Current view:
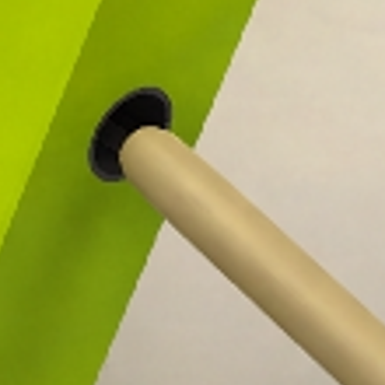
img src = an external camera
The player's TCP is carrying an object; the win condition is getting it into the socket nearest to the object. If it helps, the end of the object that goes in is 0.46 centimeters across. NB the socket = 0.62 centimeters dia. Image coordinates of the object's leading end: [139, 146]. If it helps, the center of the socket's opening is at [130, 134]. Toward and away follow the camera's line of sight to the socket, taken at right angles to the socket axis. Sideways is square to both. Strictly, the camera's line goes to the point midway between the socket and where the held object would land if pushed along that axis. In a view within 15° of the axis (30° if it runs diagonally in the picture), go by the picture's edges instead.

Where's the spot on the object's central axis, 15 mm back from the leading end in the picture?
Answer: [284, 282]
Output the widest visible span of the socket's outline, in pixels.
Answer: 95 px
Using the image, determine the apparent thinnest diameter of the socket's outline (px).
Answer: 57 px
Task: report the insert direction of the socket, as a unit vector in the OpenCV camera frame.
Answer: [-0.73, -0.50, 0.47]
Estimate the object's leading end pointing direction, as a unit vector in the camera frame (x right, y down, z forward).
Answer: [-0.68, -0.59, 0.44]
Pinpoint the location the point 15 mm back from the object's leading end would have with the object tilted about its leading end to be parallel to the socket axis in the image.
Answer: [295, 261]
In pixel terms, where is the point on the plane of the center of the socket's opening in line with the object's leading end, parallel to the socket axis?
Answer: [110, 125]
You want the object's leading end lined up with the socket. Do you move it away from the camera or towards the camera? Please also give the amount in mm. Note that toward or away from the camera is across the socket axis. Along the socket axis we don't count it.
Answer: away, 2.3 mm
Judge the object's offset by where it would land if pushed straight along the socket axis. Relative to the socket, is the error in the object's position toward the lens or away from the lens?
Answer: Toward the lens
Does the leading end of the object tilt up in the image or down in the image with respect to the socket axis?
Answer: up
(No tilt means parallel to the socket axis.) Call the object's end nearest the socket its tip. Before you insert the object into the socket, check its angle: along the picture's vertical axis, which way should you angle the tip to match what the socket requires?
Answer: Down
